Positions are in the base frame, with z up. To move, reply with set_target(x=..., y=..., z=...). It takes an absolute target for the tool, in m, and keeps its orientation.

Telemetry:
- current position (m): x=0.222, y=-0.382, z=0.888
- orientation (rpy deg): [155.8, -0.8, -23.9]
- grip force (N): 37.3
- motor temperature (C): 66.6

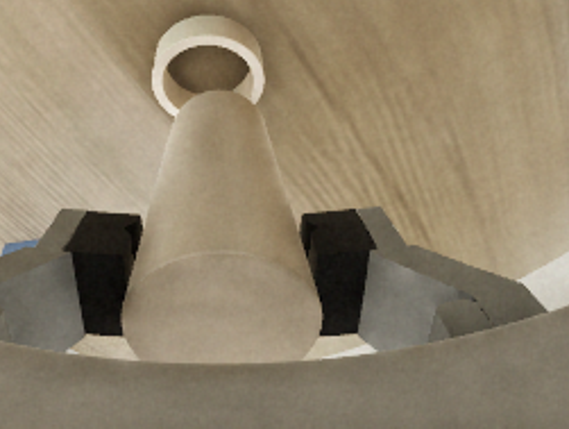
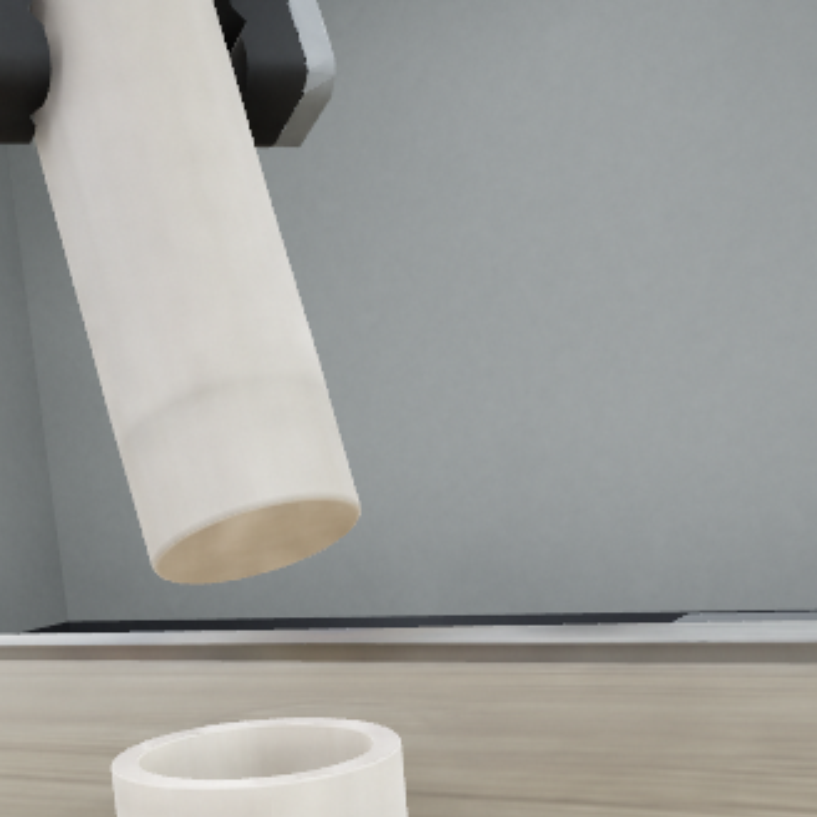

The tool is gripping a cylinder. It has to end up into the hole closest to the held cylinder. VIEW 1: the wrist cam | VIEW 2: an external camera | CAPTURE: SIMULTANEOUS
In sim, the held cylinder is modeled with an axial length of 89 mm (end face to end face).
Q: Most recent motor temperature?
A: 66.6 C

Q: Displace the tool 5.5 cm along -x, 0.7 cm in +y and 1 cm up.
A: set_target(x=0.167, y=-0.375, z=0.898)
